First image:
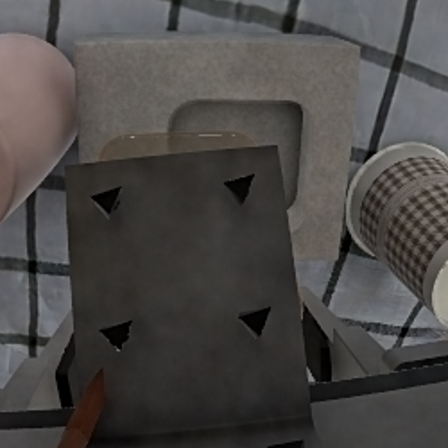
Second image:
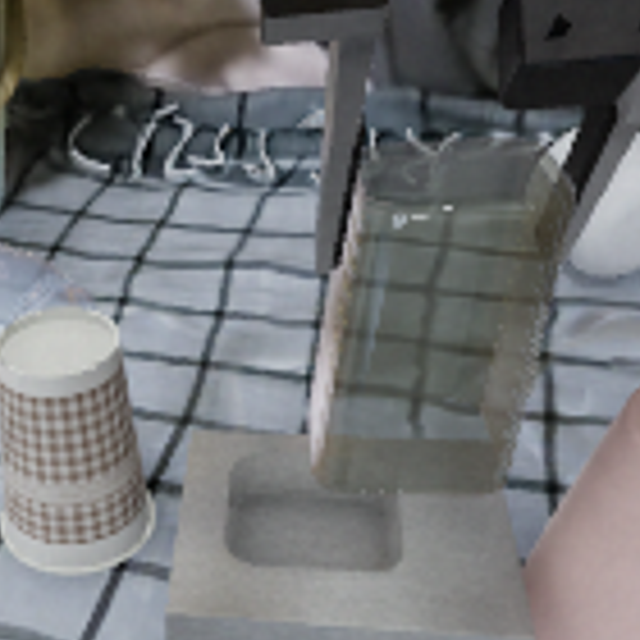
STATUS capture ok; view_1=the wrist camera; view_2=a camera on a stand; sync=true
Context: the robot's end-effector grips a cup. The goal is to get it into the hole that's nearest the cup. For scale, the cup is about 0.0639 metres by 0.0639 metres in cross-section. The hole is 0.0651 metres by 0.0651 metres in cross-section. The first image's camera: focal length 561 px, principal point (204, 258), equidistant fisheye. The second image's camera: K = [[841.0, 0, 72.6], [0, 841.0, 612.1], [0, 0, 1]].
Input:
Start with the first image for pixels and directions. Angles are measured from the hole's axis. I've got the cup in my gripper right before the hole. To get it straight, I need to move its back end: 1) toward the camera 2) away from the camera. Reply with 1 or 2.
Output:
1
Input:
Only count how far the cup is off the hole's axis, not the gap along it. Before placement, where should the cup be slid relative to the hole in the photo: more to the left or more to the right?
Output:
It should be slid more to the right.
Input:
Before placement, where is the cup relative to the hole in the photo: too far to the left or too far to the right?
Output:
It's too far to the left.
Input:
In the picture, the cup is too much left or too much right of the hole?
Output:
Too much left
